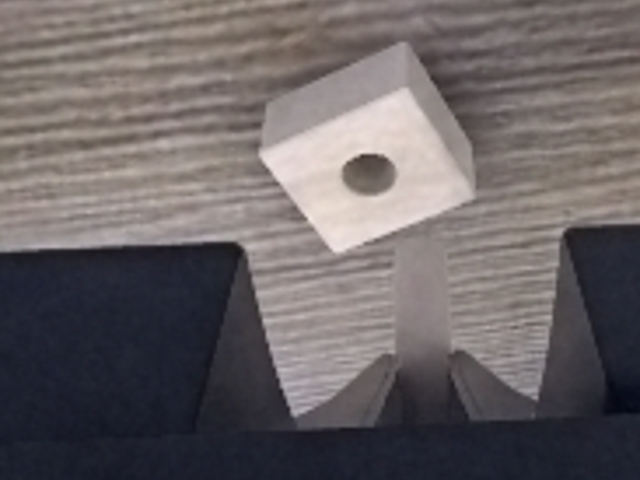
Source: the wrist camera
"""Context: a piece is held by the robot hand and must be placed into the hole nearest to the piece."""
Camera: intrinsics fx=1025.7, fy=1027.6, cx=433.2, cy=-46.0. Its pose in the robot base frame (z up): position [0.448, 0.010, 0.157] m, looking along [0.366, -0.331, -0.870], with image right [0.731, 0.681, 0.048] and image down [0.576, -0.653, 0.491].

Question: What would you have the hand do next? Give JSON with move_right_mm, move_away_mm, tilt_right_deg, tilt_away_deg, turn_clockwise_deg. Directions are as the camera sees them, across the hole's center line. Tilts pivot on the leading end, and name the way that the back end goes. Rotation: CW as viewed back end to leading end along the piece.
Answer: {"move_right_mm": -8.5, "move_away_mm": -2.3, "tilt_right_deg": 1, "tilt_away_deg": -1, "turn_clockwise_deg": 0}
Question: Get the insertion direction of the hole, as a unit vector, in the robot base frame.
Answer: [0.00, 0.00, -1.00]
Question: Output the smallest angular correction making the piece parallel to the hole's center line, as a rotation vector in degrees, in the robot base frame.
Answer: [-2, 0, 0]
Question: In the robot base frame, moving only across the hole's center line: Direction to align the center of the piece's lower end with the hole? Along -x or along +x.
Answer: -x
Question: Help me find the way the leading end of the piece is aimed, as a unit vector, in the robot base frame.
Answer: [0.00, 0.03, -1.00]
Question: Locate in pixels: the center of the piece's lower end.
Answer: (419, 251)
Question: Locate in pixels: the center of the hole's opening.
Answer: (369, 176)
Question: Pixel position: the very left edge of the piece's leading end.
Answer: (393, 252)
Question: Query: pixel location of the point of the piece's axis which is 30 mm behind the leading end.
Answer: (423, 411)
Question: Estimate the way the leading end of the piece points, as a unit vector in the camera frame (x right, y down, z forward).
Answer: [-0.03, -0.51, 0.86]
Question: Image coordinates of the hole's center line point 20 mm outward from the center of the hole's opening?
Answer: (368, 259)
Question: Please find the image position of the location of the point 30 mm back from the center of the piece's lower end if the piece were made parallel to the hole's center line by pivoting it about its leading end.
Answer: (427, 408)
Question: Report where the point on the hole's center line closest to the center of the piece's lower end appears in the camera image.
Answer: (369, 243)
